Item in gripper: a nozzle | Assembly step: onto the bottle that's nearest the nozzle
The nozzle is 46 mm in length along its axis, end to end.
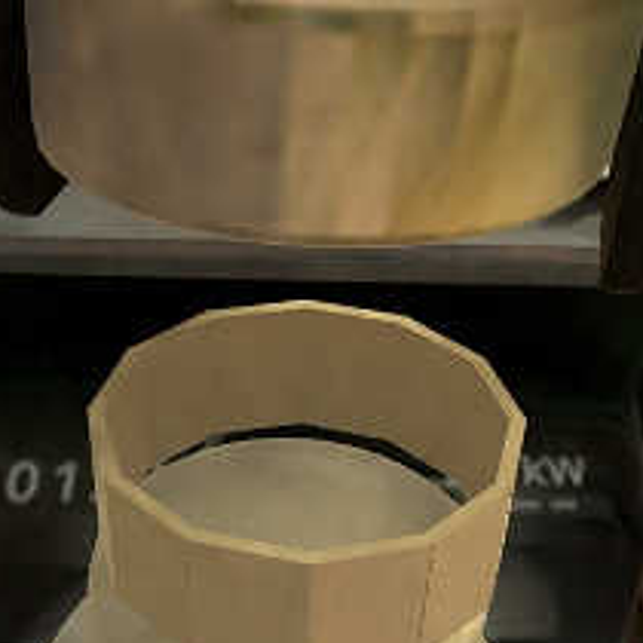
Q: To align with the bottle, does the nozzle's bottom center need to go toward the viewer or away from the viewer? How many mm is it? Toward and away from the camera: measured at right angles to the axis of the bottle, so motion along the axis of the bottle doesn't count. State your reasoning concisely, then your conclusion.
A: Bottom at [324, 137], bottle at [308, 415]
Gap along the axis ≈ 24.7 mm
Pushed straight on, it lands at [312, 397]
Its miss has a component of 17.5 px away from the viewer
Scale that way ≈ 6.5 px/mm
Offset = 17.5 / 6.5 = 2.7 mm
Final answer: 2.7 mm toward
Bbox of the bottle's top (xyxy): [89, 301, 524, 560]
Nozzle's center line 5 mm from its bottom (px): [326, 72]
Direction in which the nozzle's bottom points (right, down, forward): [-0.02, 0.75, 0.66]
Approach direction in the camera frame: [-0.03, 0.74, 0.67]
